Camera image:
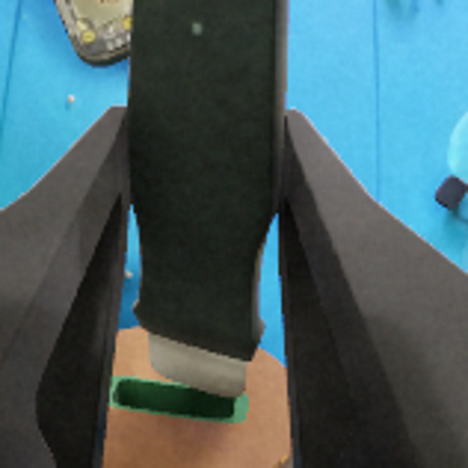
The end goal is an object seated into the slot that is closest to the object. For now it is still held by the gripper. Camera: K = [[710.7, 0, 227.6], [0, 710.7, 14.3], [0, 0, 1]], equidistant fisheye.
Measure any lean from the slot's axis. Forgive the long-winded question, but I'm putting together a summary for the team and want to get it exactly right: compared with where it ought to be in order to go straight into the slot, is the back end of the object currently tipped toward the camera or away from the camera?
Toward

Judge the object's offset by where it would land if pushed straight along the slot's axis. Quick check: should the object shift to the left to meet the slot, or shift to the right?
It should shift to the left.

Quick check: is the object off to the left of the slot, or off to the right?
It's off to the right.

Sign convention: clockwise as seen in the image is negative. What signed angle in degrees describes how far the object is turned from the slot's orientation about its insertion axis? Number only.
-13

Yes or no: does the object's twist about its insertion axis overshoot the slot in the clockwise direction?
Yes

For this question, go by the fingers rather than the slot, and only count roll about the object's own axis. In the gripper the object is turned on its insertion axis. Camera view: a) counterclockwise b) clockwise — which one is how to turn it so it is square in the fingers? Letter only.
a

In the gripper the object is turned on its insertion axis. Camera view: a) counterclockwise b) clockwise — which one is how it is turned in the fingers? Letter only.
b

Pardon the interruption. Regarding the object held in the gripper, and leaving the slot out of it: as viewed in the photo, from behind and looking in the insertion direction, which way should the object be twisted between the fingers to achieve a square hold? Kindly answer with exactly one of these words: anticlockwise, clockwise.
anticlockwise
